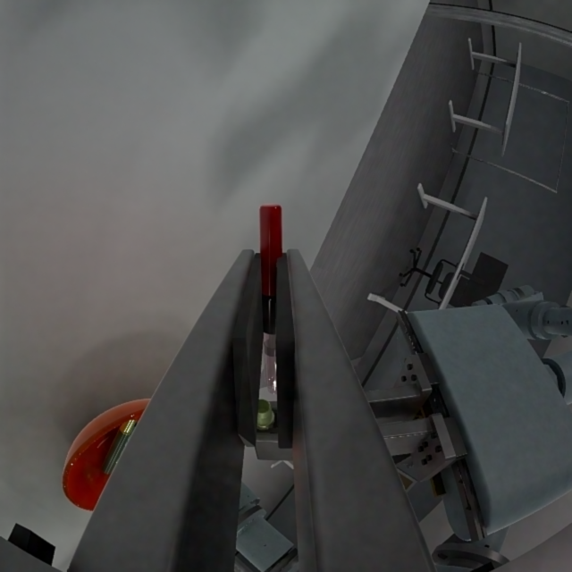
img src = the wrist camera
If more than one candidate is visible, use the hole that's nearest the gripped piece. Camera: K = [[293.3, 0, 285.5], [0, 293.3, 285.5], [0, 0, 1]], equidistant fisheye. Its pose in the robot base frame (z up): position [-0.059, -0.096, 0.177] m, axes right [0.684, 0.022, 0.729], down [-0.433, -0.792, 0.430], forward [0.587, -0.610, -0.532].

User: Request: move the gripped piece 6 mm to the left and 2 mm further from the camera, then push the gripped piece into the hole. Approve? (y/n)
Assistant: No. Swing the gripped piece's back end 11.7 degrees nearer to the camera, pivoting on its leading end. Then make that move, and guide it straight in.

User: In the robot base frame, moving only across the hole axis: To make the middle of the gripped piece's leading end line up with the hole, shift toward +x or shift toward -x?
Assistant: -x

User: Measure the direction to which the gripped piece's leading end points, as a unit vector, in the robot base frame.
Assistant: [-0.14, -0.98, 0.16]
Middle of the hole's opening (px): [261, 406]
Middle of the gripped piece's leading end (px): [274, 389]
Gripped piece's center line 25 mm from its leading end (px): [272, 339]
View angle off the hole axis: 29.6 degrees
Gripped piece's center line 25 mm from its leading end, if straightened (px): [273, 349]
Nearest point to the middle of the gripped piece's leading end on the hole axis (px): [259, 386]
